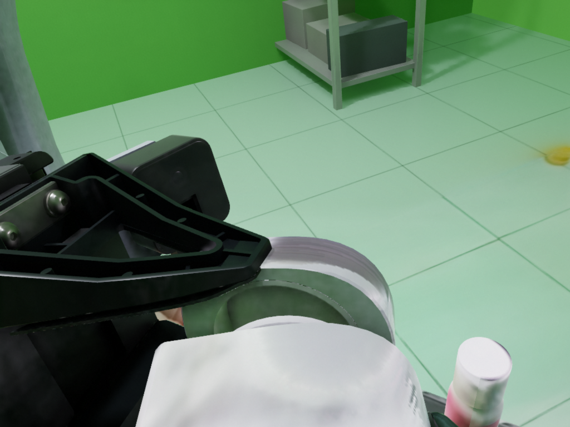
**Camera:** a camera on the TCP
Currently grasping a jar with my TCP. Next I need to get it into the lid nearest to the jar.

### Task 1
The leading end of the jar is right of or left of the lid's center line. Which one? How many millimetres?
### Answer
2.8 mm right
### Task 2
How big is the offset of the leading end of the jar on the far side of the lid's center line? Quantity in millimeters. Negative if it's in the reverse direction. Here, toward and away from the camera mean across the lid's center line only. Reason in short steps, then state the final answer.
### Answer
Leading end at [288, 374], lid at [284, 345]
Gap along the axis ≈ 12.6 mm
Pushed straight in, it lands at [298, 335]
Its miss has a component of 13.6 px towards the camera
Scale that way ≈ 2.84 px/mm
Offset = 13.6 / 2.84 = 4.8 mm
Answer: -4.8
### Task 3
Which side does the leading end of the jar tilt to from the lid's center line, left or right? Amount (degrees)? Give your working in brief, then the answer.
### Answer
Leading end at [288, 374]
10 mm back along its center line: [288, 412]
If it were straight, that would be at [278, 411]
The difference has a component of 10.1 px right
At about 4.8 px/mm, that's 10.1 / 4.8 = 2.1 mm
Its back end leans asin(2.1 / 10) = 12° that way, so its leading end points left
Answer: 12 deg left
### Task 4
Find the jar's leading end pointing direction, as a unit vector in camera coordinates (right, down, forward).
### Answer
[0.00, -0.50, 0.86]
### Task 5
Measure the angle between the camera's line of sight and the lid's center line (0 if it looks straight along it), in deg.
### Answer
46
